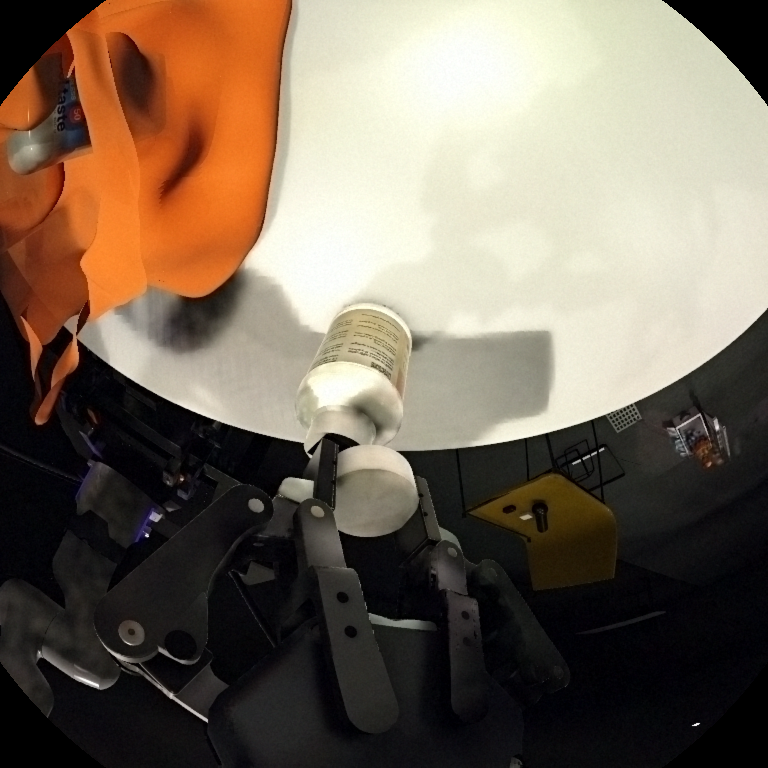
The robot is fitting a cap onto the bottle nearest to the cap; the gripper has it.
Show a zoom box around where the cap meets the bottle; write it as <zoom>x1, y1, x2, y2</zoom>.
<zoom>250, 320, 510, 580</zoom>
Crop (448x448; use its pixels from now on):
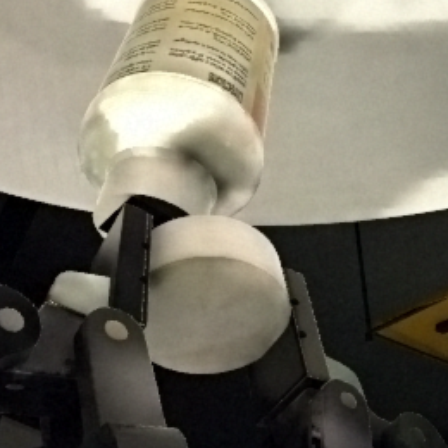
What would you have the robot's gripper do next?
Tilt the cap's rear end 8° left and 21° away from the camera, pivoting on its leading end. Shift the cap 17 mm left and 4 mm away from the camera. Then guide it straight on.
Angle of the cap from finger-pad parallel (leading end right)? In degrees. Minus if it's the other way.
0
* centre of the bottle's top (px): (147, 230)
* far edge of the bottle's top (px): (143, 259)
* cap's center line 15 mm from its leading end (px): (206, 320)
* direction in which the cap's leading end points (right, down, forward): [-0.09, -0.40, 0.91]
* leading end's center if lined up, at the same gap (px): (136, 269)
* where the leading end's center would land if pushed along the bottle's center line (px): (211, 238)
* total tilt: 23°
